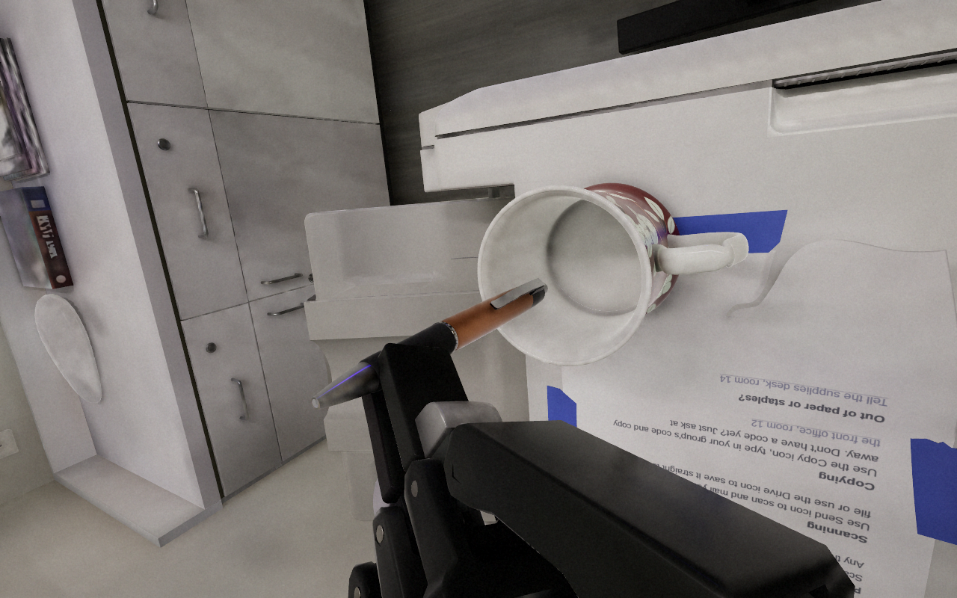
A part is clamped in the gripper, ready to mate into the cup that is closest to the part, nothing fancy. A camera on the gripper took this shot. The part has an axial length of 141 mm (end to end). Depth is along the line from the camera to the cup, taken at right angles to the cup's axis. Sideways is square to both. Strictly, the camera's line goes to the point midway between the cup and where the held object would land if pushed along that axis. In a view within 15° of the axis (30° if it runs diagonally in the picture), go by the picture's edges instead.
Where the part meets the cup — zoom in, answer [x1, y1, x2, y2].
[390, 140, 710, 460]
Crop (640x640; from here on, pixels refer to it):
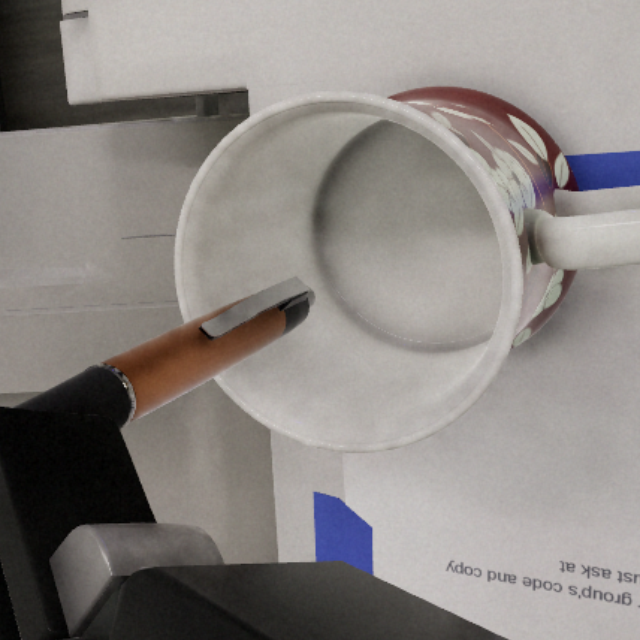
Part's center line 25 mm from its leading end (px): [260, 319]
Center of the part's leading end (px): [305, 296]

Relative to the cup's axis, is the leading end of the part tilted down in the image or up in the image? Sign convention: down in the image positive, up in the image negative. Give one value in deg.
0
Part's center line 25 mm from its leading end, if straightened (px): [260, 319]
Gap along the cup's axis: 7 mm

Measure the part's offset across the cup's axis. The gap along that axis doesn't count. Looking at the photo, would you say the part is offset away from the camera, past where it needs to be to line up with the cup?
Yes
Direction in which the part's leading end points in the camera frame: [0.52, -0.23, 0.82]

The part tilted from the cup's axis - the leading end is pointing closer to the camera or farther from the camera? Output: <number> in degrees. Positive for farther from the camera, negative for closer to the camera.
0
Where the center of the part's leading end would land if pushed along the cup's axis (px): [316, 290]
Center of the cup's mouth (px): [331, 277]
